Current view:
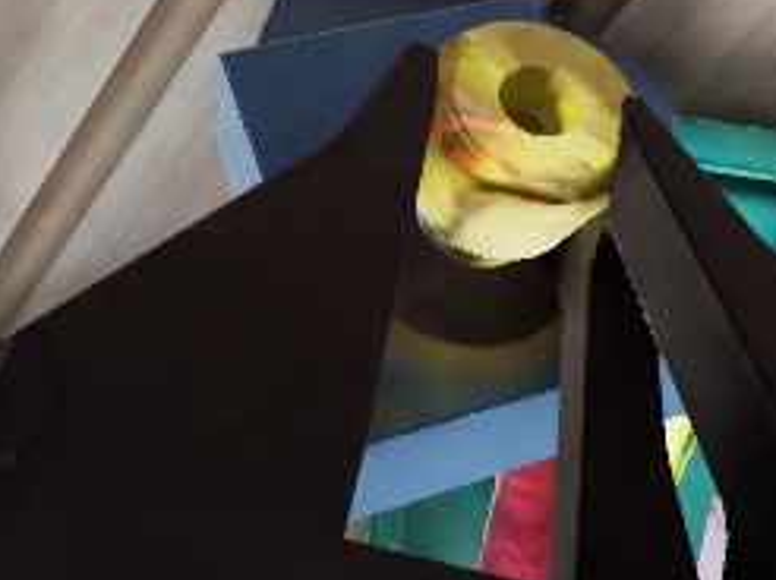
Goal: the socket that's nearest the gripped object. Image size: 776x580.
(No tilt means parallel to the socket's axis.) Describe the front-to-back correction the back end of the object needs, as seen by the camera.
Leaning away from the camera
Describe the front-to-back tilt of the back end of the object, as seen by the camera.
Leaning toward the camera
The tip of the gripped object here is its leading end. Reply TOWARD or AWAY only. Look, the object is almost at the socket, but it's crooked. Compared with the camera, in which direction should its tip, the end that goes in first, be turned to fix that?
TOWARD
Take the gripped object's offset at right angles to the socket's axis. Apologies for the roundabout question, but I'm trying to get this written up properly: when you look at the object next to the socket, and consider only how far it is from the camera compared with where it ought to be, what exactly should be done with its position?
Move it farther from the camera
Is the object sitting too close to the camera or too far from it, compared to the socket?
Too close
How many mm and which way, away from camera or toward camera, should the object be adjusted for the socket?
2.2 mm away from the camera.
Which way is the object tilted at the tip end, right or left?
Left
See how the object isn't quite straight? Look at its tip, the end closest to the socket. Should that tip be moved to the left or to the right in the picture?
Right
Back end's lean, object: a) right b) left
a
